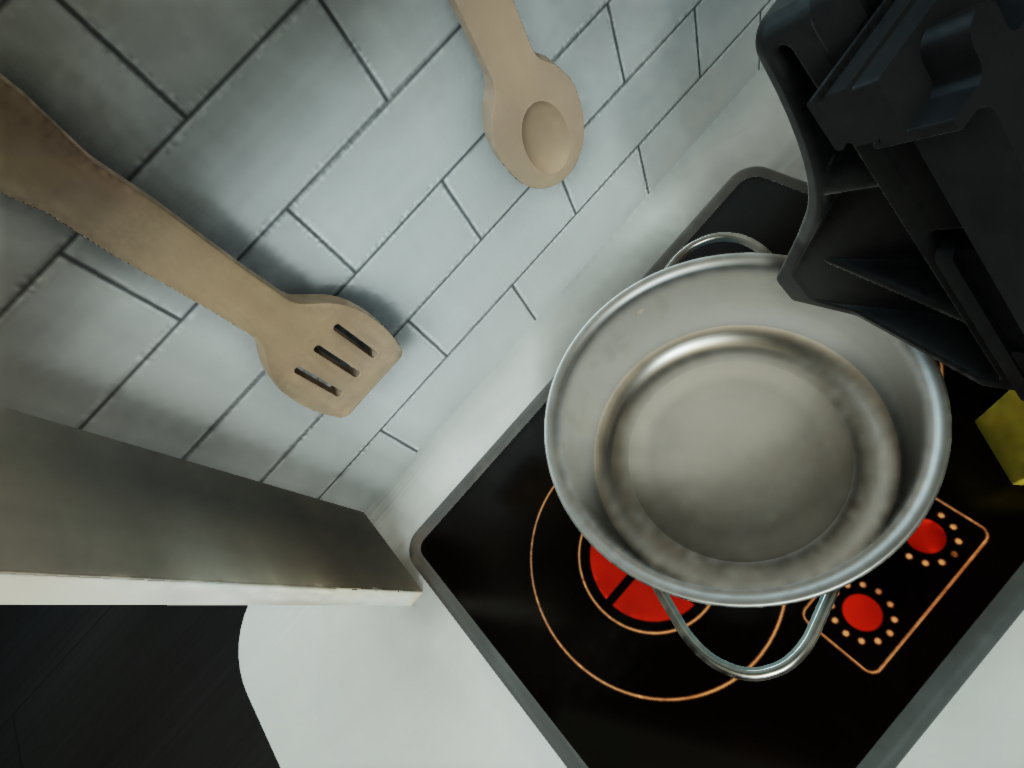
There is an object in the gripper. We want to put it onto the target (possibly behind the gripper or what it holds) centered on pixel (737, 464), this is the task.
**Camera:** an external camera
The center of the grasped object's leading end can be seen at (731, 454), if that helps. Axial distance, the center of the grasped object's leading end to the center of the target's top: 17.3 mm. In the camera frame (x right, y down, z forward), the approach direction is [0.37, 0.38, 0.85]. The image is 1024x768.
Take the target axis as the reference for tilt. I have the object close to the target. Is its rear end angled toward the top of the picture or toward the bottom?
Top

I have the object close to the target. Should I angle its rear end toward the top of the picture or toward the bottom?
Bottom

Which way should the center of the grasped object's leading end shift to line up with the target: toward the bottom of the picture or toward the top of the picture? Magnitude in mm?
Up, 0.2 mm

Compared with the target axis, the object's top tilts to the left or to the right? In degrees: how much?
Left, 3.5°

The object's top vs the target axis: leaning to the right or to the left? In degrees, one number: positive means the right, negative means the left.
-3.5
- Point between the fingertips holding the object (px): (792, 277)
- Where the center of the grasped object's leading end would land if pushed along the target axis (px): (732, 465)
